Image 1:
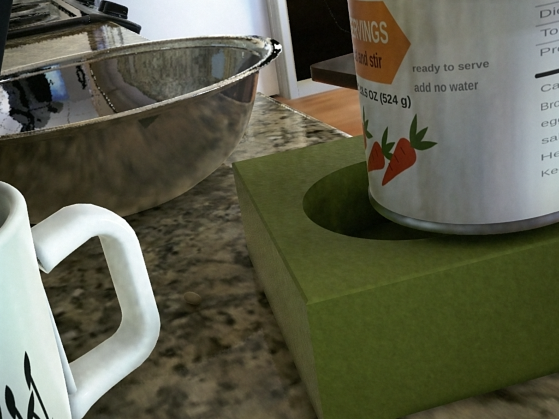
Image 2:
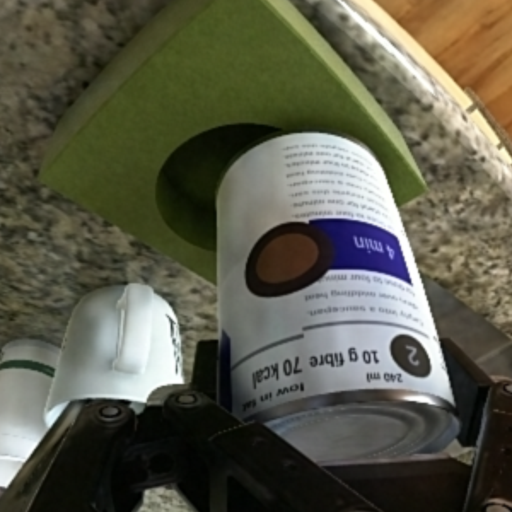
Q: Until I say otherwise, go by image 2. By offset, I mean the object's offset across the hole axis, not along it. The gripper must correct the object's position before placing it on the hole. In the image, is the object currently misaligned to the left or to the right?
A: To the right
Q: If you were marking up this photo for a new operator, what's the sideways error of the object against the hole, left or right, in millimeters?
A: Right, 25.1 mm
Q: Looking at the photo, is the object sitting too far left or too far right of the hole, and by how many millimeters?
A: Too far right, 25.1 mm
